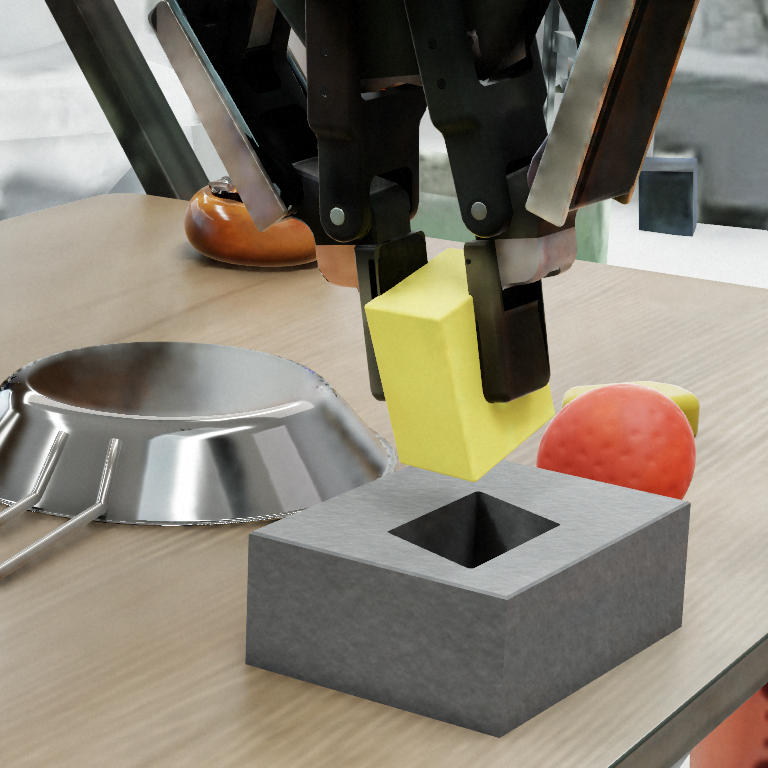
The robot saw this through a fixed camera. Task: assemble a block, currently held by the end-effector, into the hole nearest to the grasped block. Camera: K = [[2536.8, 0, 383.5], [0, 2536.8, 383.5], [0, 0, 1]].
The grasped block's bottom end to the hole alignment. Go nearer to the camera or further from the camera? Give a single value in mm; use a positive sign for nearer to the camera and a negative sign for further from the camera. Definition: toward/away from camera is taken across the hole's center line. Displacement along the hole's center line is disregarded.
+5.7
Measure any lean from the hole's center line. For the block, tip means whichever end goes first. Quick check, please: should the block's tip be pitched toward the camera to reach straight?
Yes
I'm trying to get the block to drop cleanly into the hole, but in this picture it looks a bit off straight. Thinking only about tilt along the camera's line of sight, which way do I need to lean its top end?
Away from the camera
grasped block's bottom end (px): x=478, y=439
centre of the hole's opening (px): x=474, y=528
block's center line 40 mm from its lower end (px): x=444, y=282
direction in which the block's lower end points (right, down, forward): [0.21, 0.92, 0.32]
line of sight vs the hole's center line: 71.5°
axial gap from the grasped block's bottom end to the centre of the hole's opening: 20.2 mm
